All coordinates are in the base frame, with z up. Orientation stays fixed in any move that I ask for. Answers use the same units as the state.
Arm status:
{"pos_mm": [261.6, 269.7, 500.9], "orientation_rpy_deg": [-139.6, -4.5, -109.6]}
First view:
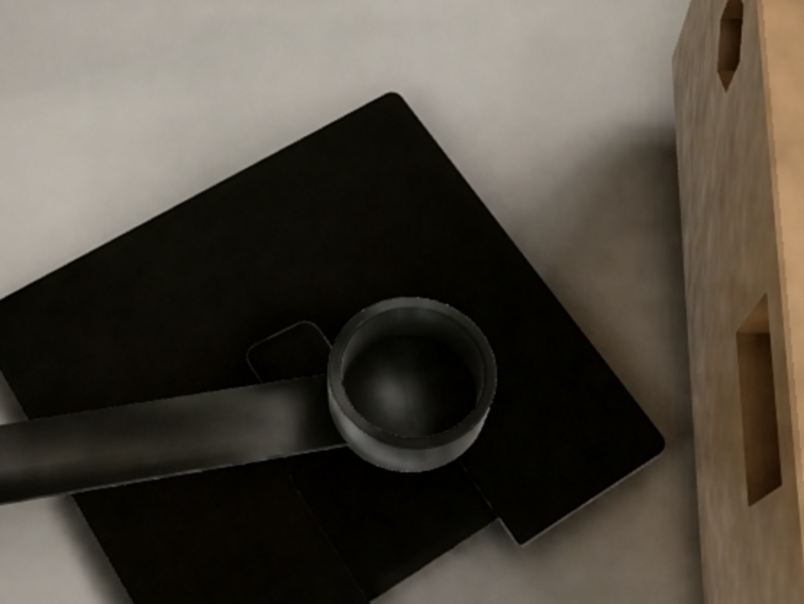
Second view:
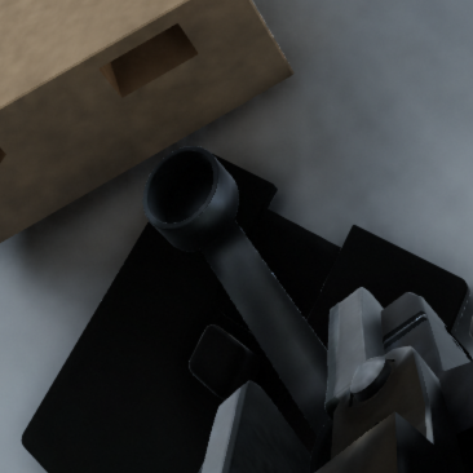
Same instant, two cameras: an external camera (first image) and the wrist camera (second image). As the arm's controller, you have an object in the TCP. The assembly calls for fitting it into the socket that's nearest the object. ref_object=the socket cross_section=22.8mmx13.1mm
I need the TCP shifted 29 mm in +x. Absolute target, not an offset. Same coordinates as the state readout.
[290.6, 269.7, 500.9]
